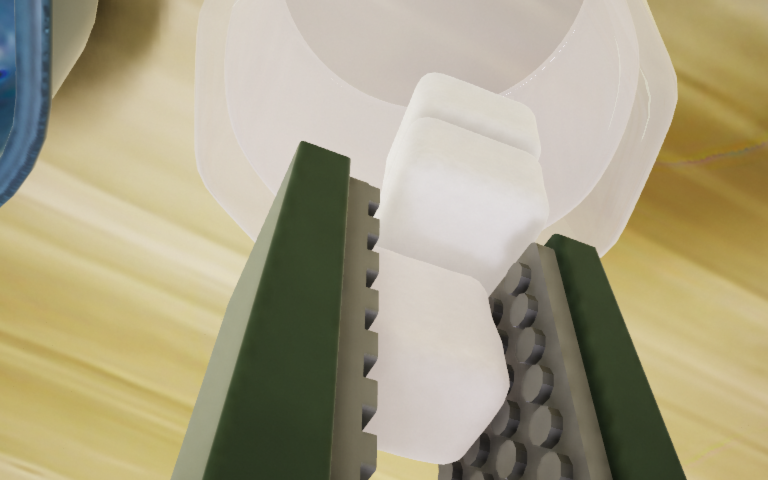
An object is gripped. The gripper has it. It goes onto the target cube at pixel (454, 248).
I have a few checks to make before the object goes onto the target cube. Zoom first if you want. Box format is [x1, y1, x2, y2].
[90, 30, 540, 480]
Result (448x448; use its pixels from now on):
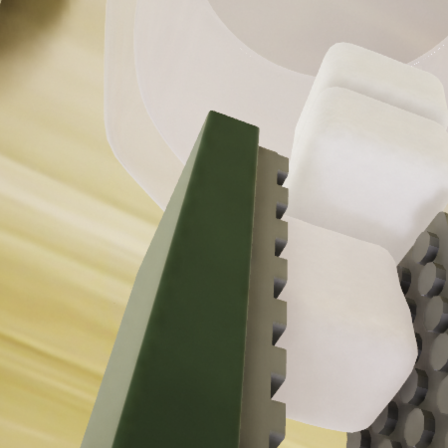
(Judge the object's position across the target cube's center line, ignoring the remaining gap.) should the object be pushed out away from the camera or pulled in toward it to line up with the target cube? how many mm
pulled in toward the camera, 3.7 mm
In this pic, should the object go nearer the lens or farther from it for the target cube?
Nearer
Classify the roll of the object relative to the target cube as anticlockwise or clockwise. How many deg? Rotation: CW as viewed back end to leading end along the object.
3.1 deg clockwise
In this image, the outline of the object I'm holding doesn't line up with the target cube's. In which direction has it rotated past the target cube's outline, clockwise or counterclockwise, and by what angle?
Clockwise, 3.1°.
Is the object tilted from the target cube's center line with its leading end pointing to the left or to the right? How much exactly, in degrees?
7.1 deg left
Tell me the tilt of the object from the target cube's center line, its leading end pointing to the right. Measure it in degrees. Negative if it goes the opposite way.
-7.1
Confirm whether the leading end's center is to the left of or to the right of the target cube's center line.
Left
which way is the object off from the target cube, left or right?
left
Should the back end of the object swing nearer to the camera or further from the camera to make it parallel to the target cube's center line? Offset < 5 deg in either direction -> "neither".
neither
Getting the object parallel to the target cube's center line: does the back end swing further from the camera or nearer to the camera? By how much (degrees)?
1.4 deg further
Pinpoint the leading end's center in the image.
(303, 266)
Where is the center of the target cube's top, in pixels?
(363, 217)
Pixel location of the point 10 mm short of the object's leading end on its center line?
(310, 333)
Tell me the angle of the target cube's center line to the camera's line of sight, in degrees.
35.7
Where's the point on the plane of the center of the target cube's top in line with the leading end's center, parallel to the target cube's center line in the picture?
(305, 243)
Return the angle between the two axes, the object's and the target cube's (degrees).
7.3
